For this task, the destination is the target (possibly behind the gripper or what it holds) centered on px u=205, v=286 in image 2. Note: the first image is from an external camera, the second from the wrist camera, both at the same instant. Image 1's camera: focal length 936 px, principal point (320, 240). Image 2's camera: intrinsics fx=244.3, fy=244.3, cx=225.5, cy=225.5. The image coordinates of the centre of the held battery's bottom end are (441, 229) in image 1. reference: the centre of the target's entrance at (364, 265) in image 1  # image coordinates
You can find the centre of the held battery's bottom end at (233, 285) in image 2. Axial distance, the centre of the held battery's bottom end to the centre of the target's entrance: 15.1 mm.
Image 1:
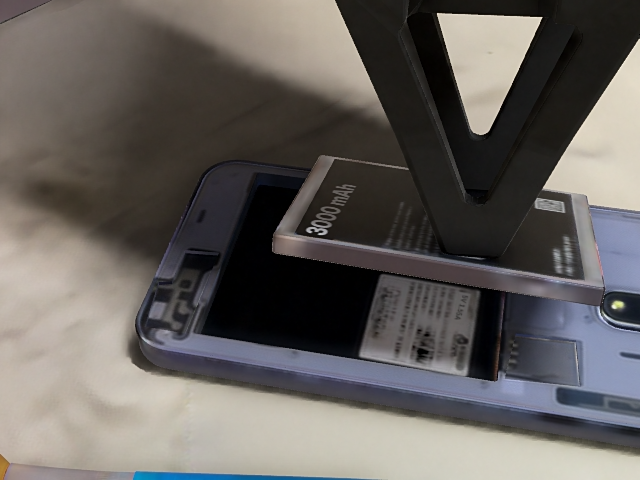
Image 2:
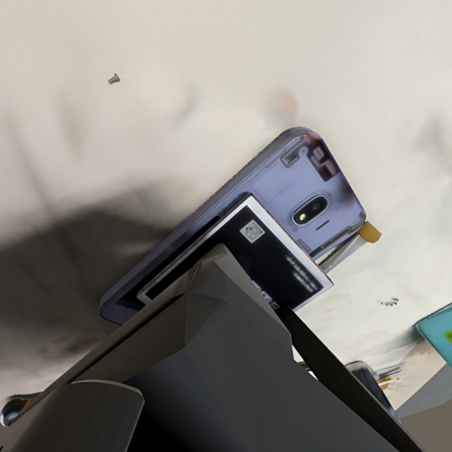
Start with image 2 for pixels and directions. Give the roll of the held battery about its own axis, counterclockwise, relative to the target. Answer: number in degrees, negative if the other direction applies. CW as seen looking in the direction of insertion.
1
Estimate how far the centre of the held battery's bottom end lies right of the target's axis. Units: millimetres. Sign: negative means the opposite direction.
15.0
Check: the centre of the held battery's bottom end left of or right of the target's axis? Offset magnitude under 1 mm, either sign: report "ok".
right
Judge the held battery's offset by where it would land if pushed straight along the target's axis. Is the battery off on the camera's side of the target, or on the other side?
the camera's side
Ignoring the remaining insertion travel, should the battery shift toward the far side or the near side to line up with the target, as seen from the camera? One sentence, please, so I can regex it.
It should shift toward the far side.
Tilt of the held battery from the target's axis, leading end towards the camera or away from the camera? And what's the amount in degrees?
away, 19°
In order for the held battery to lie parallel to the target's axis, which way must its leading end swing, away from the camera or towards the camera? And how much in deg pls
towards, 19°
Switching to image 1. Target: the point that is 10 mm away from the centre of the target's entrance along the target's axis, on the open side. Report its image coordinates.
(365, 240)
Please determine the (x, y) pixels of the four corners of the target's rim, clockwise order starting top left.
(257, 171), (515, 205), (498, 383), (192, 333)
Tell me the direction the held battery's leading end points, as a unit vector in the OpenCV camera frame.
[-0.09, 0.91, 0.41]
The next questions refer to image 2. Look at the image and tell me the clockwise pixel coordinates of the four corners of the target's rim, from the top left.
(115, 302), (217, 213), (287, 271), (197, 334)
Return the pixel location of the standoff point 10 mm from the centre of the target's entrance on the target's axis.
(207, 299)
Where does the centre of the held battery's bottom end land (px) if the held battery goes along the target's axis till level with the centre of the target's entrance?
(227, 264)
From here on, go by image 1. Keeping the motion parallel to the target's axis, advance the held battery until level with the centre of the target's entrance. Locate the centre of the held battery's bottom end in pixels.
(437, 268)
